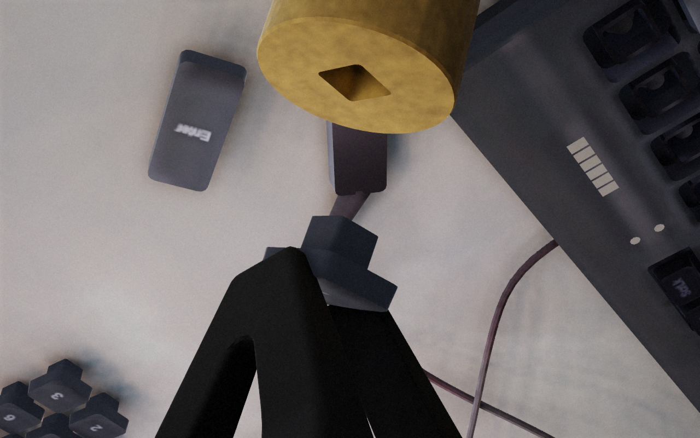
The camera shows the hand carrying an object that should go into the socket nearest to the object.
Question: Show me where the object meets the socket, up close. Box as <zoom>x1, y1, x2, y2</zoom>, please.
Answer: <zoom>200, 10, 510, 320</zoom>
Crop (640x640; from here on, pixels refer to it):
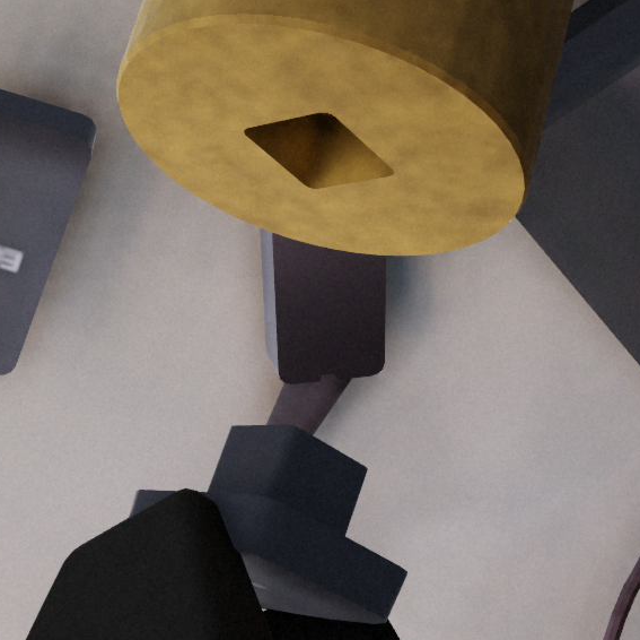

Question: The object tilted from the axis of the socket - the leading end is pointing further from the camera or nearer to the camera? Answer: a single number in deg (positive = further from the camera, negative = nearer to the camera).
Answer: -4

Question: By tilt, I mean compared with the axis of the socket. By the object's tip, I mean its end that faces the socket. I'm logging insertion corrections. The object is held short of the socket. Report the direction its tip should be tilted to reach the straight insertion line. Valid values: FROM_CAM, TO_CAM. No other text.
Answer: FROM_CAM

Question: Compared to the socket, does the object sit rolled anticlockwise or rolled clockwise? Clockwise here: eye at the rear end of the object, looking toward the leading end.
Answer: anticlockwise

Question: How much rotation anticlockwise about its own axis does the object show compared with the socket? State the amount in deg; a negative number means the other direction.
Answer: 8

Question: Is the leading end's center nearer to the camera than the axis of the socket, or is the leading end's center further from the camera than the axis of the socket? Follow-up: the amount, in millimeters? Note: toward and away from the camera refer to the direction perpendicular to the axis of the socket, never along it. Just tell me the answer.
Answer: 3 mm further

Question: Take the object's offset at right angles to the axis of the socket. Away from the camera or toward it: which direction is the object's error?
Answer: Away from the camera.

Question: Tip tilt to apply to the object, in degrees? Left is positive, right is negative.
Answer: +4°

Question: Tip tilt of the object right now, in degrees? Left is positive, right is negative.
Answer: -4°

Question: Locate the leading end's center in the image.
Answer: (298, 447)

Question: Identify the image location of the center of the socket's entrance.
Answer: (319, 152)

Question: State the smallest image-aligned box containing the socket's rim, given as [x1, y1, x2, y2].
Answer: [239, 110, 398, 190]

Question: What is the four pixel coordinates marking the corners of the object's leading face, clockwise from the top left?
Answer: (227, 425), (294, 424), (371, 470), (303, 469)

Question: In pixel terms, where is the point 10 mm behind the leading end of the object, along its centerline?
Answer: (257, 565)

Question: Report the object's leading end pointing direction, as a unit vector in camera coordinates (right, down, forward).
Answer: [0.32, -0.91, 0.27]

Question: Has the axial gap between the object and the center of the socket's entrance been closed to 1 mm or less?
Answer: no

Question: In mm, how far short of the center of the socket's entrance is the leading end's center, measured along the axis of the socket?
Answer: 24 mm

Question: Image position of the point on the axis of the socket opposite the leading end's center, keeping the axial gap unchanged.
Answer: (242, 418)

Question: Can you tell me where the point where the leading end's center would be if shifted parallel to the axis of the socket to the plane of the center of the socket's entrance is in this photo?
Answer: (370, 186)

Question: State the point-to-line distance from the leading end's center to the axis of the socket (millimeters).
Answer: 6
